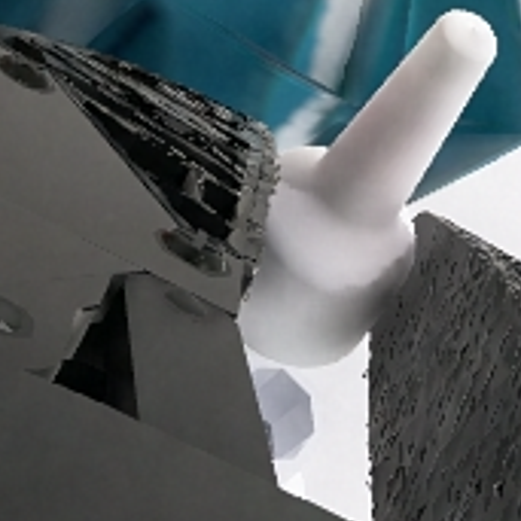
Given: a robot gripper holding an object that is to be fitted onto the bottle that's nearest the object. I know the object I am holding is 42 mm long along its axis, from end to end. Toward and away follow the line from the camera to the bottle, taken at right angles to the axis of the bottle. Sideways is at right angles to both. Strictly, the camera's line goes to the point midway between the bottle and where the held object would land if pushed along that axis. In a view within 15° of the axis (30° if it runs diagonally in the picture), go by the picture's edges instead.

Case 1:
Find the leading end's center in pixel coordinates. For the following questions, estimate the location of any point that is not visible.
(281, 294)
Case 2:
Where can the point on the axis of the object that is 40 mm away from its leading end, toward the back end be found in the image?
(461, 45)
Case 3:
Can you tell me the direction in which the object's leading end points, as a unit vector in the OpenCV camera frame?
[-0.44, 0.71, 0.54]
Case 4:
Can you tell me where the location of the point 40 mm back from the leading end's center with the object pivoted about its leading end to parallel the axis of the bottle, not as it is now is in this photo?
(468, 119)
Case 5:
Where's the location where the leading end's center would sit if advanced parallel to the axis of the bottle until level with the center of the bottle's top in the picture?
(196, 373)
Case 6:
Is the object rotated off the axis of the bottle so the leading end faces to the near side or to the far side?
near side
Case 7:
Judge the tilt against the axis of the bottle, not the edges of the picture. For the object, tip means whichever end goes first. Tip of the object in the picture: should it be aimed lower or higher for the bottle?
higher
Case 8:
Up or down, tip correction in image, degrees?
Up 8°
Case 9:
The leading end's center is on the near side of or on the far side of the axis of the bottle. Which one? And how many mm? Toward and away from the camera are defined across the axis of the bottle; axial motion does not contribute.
near side, 5 mm
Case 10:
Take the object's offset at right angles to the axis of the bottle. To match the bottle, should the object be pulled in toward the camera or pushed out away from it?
Pushed out
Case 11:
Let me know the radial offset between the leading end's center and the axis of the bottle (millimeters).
10 mm
